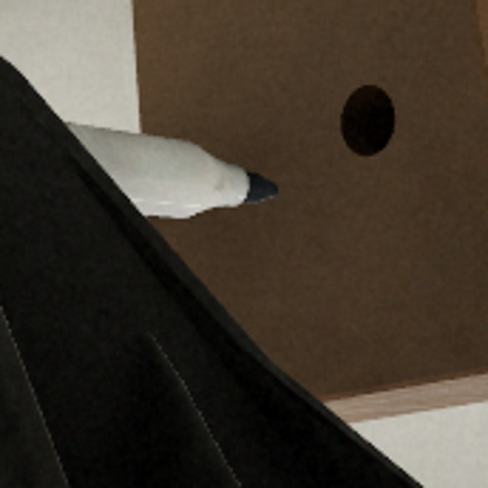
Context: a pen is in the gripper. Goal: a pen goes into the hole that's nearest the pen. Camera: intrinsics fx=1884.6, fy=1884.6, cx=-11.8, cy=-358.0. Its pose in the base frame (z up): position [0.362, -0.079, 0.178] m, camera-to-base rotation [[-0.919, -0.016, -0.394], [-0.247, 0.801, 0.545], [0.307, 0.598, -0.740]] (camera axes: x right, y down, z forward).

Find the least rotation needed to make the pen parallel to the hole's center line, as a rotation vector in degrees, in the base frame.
[1, 3, 0]
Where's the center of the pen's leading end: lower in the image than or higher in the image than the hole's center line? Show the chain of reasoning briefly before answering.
Leading end at (275, 190), hole at (367, 120)
Gap along the axis ≈ 14.2 mm
Pushed straight in, it lands at (360, 205)
Its miss has a component of 85.3 px toward the bottom of the picture
Scale that way ≈ 8.73 px/mm
Offset = 85.3 / 8.73 = 9.8 mm
=> lower
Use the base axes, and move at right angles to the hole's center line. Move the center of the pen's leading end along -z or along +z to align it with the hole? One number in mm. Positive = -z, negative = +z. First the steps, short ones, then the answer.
Move toward the bottom of the picture ≈ -9.8 mm, along [0.25, 0.69, 0.68]
Move to the far side ≈ 0.8 mm, along [0.23, 0.64, -0.74]
z: -9.8 × 0.68 + 0.8 × -0.74 = -7.3 mm
=> 7.3
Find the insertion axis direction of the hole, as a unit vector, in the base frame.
[-0.94, 0.34, 0.00]
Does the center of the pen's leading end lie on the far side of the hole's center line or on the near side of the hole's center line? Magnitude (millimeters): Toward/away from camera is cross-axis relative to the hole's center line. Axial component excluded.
0.8 mm to the near side
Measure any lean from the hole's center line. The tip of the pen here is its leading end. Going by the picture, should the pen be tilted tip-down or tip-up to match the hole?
tip-down
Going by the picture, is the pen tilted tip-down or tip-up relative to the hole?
tip-up
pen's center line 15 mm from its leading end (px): (183, 179)
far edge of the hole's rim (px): (341, 115)
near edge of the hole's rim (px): (394, 125)
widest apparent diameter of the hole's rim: 72 px
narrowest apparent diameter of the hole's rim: 54 px
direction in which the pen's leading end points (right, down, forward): [0.76, 0.26, 0.60]
